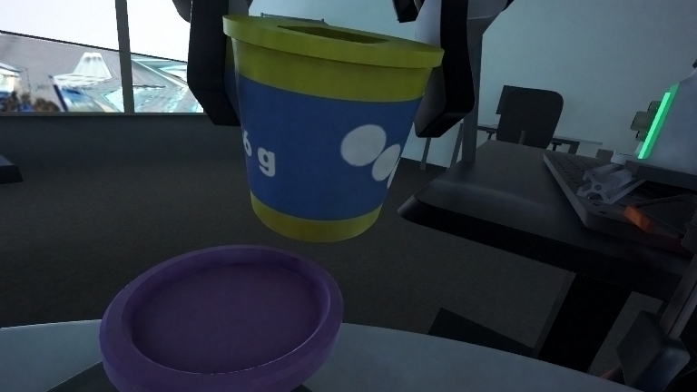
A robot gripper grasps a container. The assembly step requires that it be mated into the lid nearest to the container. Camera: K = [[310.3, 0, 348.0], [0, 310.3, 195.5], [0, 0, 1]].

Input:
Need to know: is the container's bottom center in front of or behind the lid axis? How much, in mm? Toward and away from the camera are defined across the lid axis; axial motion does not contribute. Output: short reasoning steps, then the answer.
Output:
Bottom at (317, 203), lid at (237, 293)
Gap along the axis ≈ 15.6 mm
Pushed straight in, it lands at (311, 249)
Its miss has a component of 45.9 px away from the viewer
Scale that way ≈ 1.97 px/mm
Offset = 45.9 / 1.97 = 23.3 mm
So: 23.3 mm behind
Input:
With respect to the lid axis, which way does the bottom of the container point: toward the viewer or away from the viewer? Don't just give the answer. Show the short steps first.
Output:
If it were straight, the container would be seen about 70° from end-on
It's seen about 57° from end-on
Its back end leans 70 - 57 = 13° toward the viewer, so its bottom points away from the viewer
So: away
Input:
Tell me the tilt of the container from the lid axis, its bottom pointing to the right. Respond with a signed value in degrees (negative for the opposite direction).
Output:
2
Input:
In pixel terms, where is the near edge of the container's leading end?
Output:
(320, 245)
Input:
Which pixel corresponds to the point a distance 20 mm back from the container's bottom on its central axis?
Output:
(323, 142)
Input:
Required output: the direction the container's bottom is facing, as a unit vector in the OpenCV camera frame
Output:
[-0.14, 0.85, 0.51]
